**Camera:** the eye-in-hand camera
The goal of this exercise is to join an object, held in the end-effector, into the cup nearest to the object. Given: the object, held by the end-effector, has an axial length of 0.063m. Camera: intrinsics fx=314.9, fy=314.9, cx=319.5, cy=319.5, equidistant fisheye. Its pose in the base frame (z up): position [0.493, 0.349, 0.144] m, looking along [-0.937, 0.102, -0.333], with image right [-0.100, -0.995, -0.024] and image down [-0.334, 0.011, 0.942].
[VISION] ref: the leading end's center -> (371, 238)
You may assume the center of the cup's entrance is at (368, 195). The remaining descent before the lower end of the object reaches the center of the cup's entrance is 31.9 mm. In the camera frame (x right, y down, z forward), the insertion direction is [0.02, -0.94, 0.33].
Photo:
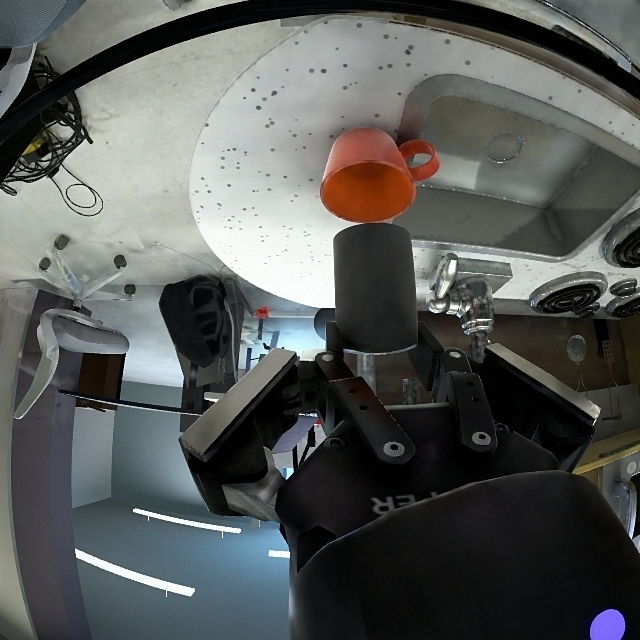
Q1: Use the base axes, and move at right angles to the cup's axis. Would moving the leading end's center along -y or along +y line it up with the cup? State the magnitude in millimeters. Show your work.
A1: Move right ≈ -0.1 mm, along [0.08, -1.00, 0.00]
Move to the far side ≈ -0.7 mm, along [-1.00, -0.08, 0.00]
y: -0.1 × -1.0 + -0.7 × -0.08 = 0.2 mm
Answer: +y, 0.2 mm
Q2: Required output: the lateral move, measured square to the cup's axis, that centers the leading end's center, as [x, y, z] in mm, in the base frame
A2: [0.7, 0.2, 0.0]
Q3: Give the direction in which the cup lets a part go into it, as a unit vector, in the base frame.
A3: [0.00, 0.00, -1.00]
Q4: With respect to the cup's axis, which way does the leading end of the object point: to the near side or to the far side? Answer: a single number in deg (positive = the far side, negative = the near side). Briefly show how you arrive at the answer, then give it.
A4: Leading end at (371, 238)
50 mm back along its center line: (377, 329)
If it were straight, that would be at (376, 325)
The difference has a component of 6.1 px to the far side
At about 0.62 px/mm, that's 6.1 / 0.62 = 9.8 mm
Its back end leans asin(9.8 / 50) = 11° that way, so its leading end points to the near side
Answer: -11
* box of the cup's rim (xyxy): [323, 163, 412, 221]
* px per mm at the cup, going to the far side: 1.1
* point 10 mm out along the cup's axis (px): (369, 207)
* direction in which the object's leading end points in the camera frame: [-0.02, -0.99, 0.15]
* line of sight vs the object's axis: 67°
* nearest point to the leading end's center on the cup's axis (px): (371, 238)
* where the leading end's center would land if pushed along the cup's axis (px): (368, 196)
